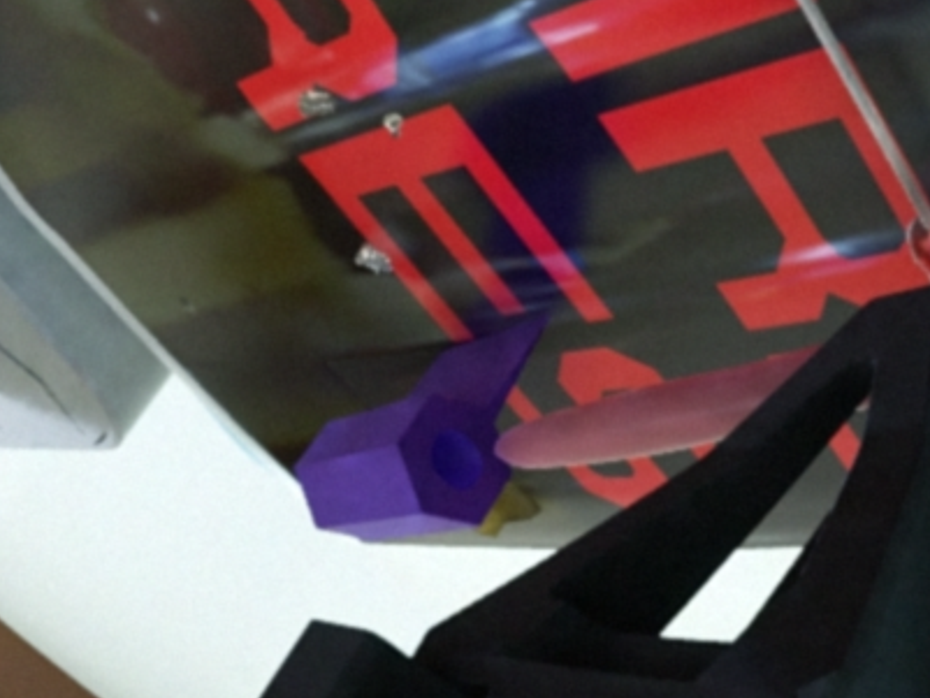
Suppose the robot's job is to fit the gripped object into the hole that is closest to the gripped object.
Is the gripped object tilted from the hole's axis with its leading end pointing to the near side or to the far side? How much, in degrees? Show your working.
If it were straight, the gripped object would be seen about 38° from end-on
It's seen about 36° from end-on
Its back end leans 38 - 36 = 2° to the near side, so its leading end points to the far side
So: 2° to the far side

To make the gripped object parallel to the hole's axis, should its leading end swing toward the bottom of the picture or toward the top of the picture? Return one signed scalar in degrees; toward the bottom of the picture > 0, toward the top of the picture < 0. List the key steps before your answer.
Leading end at (500, 451)
50 mm back along its center line: (678, 413)
If it were straight, that would be at (685, 408)
The difference has a component of 3.3 px toward the bottom of the picture
At about 6.07 px/mm, that's 3.3 / 6.07 = 0.5 mm
Its back end leans asin(0.5 / 50) = 1° that way, so its leading end points toward the top of the picture
So: +1

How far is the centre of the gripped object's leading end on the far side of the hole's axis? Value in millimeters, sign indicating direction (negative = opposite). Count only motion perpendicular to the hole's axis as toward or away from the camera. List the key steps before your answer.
Leading end at (500, 451), hole at (456, 459)
Gap along the axis ≈ 8.5 mm
Pushed straight in, it lands at (474, 457)
Its miss has a component of 17.7 px to the far side
Scale that way ≈ 4.02 px/mm
Offset = 17.7 / 4.02 = 4.4 mm
So: +4.4
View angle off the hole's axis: 36°
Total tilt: 2°
